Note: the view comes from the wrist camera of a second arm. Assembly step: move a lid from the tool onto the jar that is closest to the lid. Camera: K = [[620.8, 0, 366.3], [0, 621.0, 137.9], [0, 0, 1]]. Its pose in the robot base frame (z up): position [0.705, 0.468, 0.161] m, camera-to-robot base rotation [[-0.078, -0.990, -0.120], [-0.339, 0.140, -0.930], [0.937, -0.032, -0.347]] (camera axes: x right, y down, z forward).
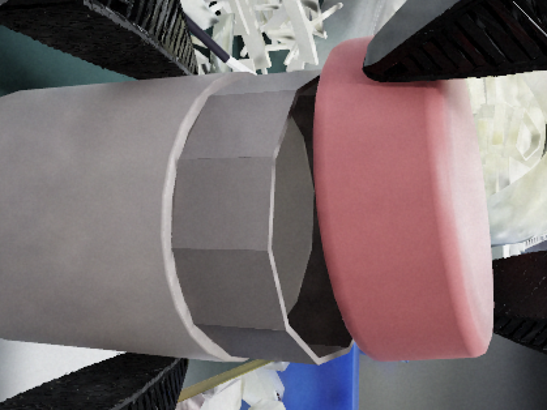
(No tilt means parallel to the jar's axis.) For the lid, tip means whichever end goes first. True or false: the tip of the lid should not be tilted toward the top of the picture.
False
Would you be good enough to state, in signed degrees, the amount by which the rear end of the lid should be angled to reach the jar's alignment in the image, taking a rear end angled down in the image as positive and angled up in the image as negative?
+6°
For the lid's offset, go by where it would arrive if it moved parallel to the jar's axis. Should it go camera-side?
Yes.
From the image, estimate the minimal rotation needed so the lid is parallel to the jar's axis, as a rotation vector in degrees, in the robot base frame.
[-6, -5, 0]
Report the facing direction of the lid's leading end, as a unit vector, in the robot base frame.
[-0.09, 0.11, -0.99]
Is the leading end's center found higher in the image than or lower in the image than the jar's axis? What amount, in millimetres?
4 mm higher
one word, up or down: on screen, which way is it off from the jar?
up
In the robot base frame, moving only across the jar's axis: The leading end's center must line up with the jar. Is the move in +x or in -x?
-x
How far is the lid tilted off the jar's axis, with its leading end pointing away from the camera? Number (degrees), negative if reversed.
-5
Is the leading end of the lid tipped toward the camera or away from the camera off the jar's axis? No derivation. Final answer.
toward
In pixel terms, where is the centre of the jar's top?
(339, 213)
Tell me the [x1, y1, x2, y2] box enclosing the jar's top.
[269, 71, 384, 361]
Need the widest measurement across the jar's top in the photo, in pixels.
290
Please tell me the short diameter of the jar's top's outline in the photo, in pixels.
114
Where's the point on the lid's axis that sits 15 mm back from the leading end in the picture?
(425, 190)
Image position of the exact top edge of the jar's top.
(340, 72)
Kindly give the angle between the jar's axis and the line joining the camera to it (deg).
67
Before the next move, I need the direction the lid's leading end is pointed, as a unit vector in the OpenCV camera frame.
[-0.96, 0.14, 0.25]
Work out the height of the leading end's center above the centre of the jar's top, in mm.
7
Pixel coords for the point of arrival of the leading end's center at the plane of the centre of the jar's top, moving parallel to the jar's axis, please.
(344, 196)
